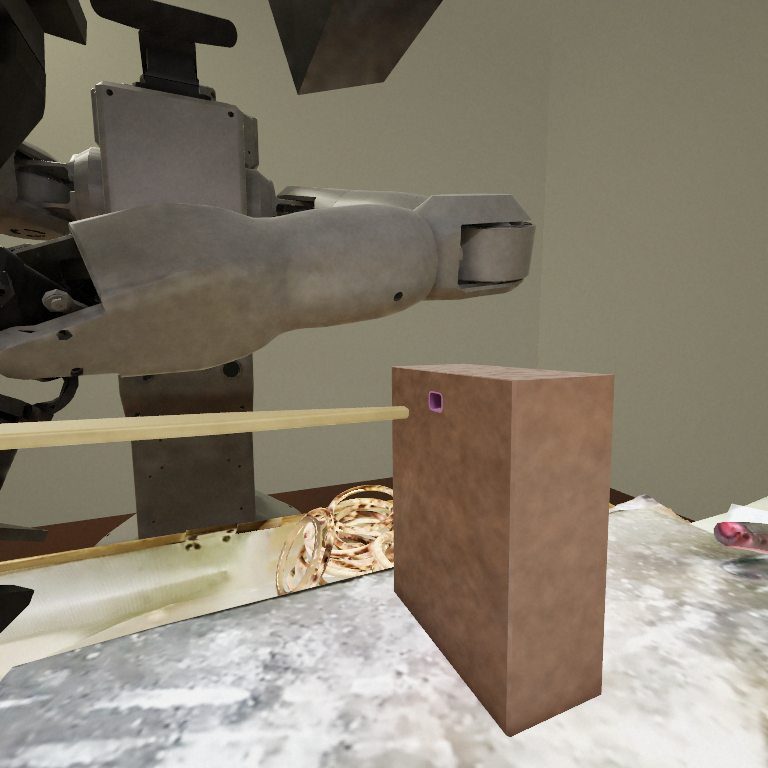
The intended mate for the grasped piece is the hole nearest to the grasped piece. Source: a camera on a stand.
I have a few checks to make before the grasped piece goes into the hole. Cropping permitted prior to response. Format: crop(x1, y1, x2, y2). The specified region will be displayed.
crop(260, 300, 450, 490)
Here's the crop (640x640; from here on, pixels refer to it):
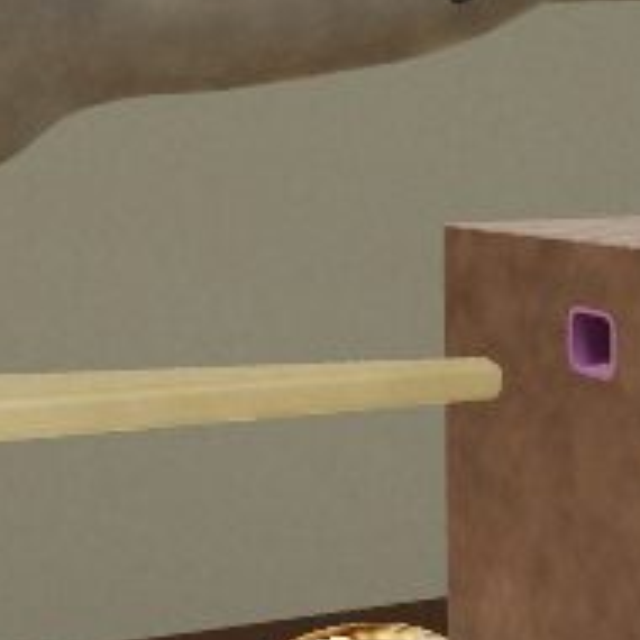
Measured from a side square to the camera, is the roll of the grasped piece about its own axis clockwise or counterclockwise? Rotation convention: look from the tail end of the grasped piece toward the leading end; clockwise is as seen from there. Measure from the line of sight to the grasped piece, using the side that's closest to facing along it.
clockwise
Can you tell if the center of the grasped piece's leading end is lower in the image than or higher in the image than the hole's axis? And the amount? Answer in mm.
1.9 mm lower
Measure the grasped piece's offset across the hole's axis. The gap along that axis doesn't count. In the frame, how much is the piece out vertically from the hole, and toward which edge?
1.9 mm, toward the bottom edge
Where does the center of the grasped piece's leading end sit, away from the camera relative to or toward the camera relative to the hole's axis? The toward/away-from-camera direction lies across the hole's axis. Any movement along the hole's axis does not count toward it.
away
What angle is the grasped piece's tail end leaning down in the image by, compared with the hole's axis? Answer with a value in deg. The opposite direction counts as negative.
-1
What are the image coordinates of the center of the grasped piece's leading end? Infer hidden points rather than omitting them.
(494, 377)
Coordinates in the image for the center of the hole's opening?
(590, 342)
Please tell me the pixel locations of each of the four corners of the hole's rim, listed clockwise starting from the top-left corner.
(571, 310), (611, 318), (611, 376), (571, 365)
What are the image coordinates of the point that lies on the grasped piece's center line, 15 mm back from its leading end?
(294, 389)
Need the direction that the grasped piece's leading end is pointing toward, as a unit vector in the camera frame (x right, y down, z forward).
[0.92, -0.03, 0.39]
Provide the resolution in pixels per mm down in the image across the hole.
14.2
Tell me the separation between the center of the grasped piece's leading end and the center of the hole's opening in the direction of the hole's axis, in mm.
5.8
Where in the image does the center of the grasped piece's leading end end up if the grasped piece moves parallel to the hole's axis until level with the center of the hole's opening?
(565, 371)
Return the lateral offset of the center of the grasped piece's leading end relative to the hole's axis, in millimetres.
4.6
